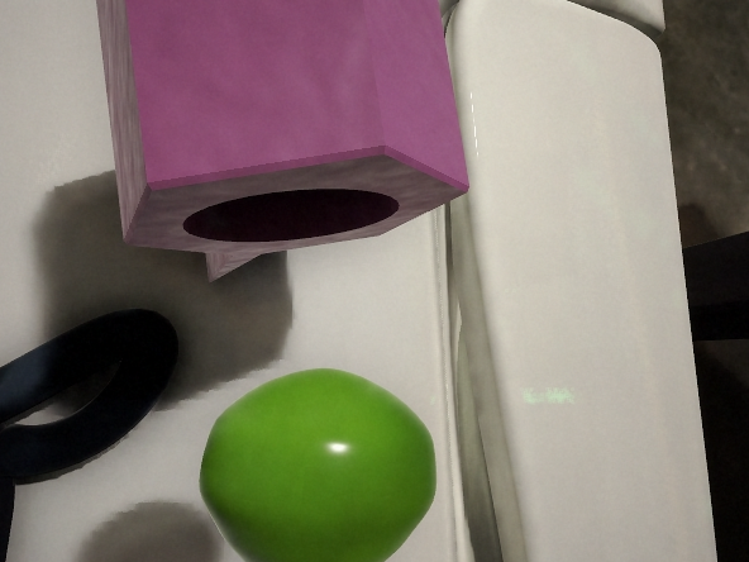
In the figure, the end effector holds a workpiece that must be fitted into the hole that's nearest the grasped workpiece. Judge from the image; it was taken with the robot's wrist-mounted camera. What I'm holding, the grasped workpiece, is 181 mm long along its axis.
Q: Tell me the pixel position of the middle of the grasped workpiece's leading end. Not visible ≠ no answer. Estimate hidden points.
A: (333, 368)
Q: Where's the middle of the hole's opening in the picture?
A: (295, 219)
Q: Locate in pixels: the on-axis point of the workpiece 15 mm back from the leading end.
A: (314, 545)
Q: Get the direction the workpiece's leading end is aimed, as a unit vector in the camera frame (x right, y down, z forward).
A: [0.10, -0.99, 0.08]
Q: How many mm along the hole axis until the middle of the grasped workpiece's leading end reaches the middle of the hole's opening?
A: 16.7 mm
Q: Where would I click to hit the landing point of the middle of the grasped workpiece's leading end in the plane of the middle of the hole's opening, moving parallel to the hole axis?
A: (306, 182)
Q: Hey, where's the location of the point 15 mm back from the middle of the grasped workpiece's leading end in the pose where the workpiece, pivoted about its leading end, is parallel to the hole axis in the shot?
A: (358, 544)
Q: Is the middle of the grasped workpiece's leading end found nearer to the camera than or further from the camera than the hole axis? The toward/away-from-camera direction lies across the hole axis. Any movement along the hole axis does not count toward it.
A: nearer
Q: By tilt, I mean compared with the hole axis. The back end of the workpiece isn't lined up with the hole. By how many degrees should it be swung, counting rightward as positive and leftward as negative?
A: +14.4°
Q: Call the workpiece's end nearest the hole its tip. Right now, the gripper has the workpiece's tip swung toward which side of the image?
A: Right
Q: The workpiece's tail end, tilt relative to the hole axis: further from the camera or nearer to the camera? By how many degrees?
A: further, 1.0°
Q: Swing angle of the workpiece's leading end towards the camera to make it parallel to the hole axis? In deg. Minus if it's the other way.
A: -1.0
